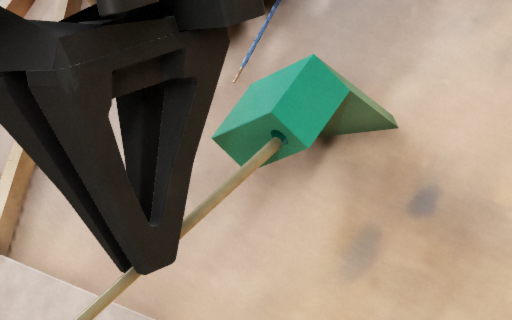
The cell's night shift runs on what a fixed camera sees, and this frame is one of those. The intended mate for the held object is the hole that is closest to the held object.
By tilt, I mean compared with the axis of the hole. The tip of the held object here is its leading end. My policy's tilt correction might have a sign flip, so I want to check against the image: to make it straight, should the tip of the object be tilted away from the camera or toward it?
The tip should be tilted toward the camera.

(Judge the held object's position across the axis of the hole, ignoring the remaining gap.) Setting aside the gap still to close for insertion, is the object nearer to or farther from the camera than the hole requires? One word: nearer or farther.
farther

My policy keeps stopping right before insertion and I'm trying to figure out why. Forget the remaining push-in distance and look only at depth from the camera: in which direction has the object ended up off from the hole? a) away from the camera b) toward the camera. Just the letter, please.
a

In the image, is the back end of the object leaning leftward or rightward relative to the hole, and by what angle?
Leftward, 9°

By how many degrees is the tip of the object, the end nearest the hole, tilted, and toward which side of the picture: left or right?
9° to the right

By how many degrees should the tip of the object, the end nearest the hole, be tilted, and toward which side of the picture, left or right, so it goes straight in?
9° to the left
